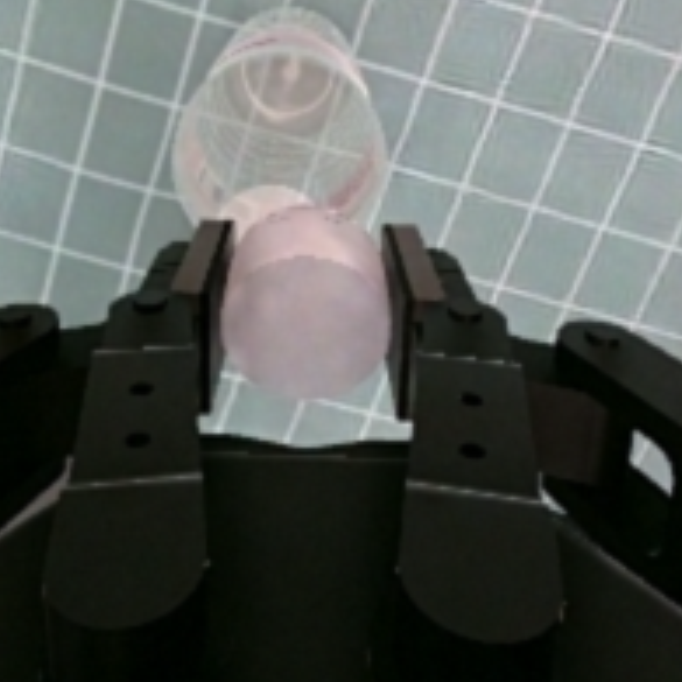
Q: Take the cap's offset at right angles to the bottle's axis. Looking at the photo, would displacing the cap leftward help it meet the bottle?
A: Yes

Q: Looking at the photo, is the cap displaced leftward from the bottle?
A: No

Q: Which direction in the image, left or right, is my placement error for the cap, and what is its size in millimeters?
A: Right, 8.0 mm

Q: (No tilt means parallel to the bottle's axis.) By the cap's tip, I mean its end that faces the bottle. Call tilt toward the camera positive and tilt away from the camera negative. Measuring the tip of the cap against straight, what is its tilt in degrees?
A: +4°

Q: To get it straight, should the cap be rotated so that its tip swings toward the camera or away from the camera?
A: Away from the camera

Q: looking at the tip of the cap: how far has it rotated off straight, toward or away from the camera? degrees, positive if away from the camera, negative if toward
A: -4°
